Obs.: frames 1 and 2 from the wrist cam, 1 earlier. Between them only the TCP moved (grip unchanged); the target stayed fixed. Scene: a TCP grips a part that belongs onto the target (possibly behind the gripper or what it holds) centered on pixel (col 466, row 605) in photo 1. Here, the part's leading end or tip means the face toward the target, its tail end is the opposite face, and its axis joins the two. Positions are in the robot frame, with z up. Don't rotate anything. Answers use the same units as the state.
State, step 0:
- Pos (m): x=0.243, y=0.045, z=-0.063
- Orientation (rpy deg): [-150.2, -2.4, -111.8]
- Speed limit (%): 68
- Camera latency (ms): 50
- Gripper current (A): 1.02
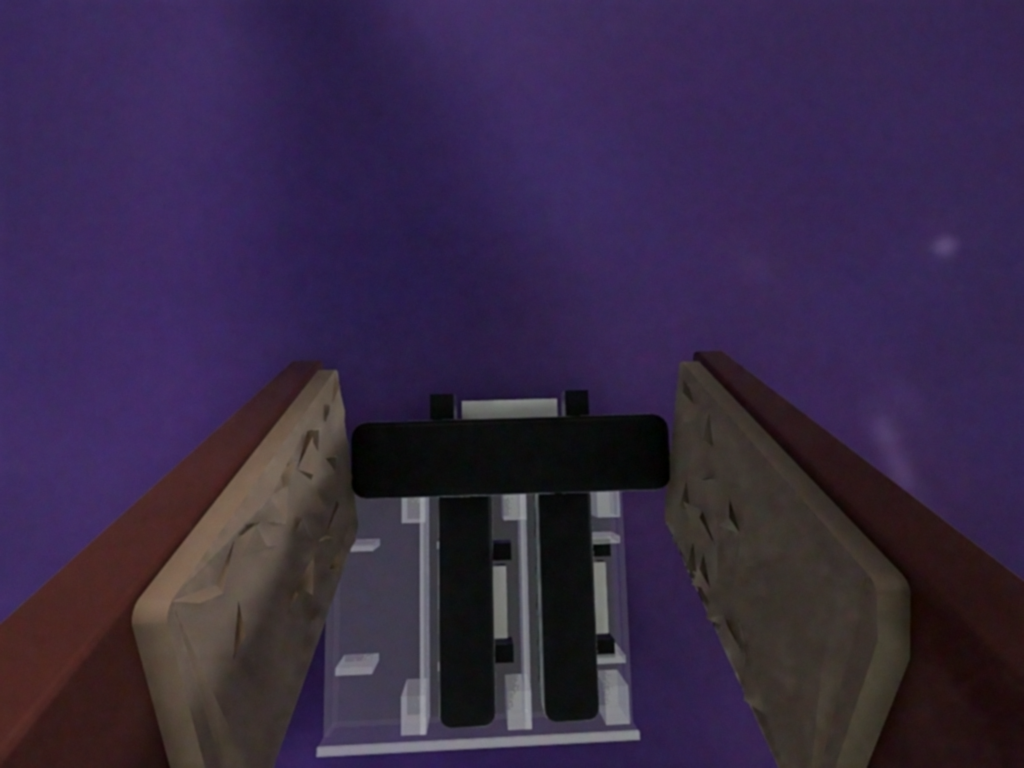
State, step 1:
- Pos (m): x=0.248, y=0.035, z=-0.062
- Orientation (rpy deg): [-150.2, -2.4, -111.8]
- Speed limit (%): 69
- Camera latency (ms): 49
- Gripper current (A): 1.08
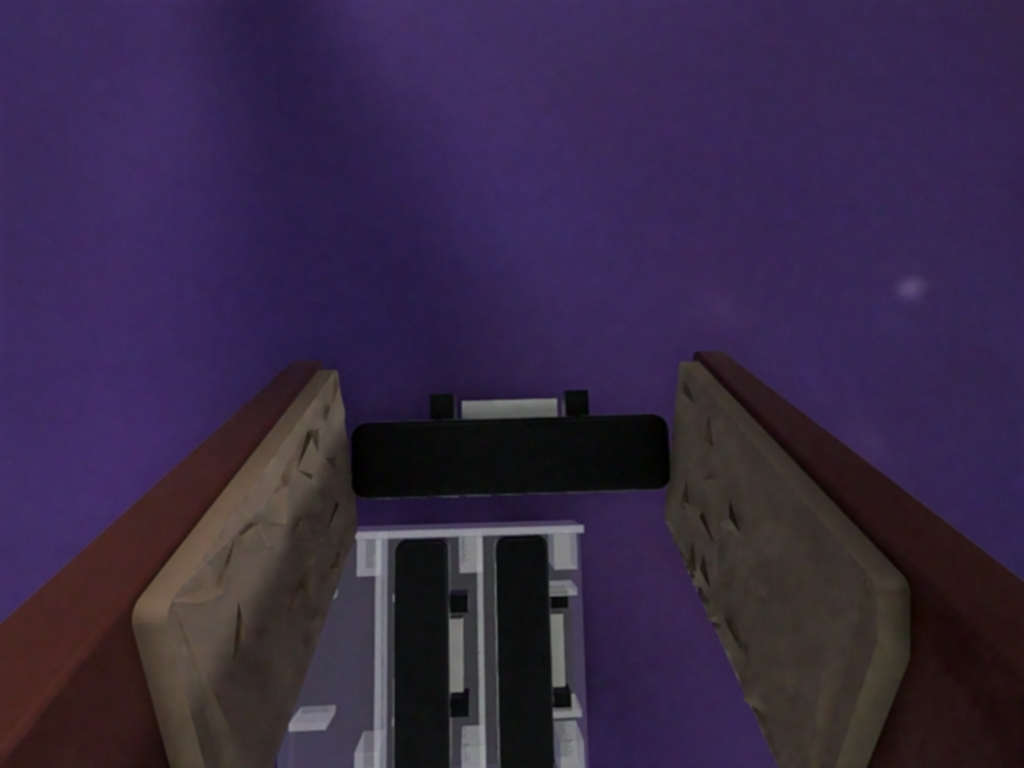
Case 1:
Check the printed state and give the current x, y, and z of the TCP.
x=0.248, y=0.035, z=-0.062
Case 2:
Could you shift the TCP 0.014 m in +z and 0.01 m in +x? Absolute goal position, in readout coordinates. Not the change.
x=0.258, y=0.035, z=-0.048
